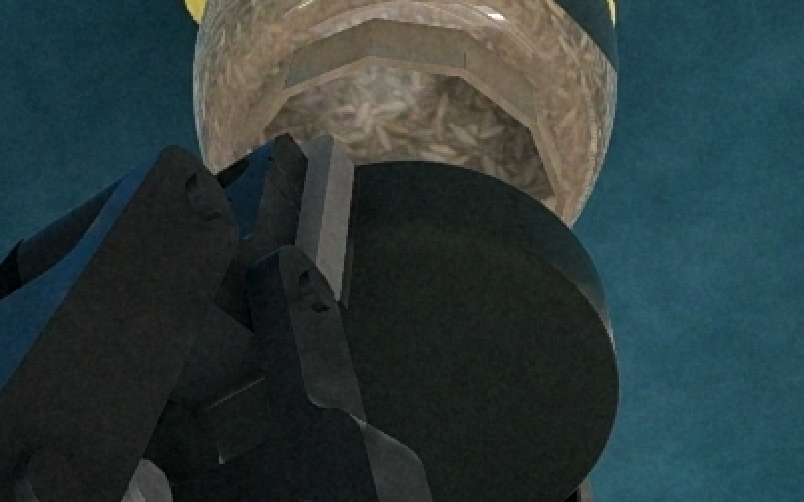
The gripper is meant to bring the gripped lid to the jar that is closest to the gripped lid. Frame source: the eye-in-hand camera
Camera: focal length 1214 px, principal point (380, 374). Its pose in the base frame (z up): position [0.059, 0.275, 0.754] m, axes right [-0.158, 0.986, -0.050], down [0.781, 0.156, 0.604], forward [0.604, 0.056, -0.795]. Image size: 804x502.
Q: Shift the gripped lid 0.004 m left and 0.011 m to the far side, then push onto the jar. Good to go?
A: No. That move goes the wrong way. Move the gripped lid 0.004 m left and 0.011 m to the near side. Then push it straight on.
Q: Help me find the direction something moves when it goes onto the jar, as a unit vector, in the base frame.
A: [0.00, 0.00, -1.00]
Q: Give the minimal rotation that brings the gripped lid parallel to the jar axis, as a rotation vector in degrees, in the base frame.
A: [0, -1, 0]
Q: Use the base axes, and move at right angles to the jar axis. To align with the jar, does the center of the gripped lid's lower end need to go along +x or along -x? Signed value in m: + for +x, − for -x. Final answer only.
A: -0.010
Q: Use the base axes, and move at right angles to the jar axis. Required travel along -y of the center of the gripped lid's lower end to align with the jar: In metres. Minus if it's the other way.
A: 0.005
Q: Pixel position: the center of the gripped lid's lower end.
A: (409, 331)
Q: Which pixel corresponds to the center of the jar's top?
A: (395, 217)
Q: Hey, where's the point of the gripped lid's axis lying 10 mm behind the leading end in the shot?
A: (407, 369)
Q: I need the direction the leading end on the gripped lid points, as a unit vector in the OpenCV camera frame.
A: [0.05, -0.62, 0.79]
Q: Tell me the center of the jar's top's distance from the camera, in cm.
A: 20.4 cm
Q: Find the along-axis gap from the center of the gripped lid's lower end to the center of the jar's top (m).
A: 0.017
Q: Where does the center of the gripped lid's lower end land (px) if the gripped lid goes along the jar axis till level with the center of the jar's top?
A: (412, 274)
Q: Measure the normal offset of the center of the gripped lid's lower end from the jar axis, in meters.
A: 0.012
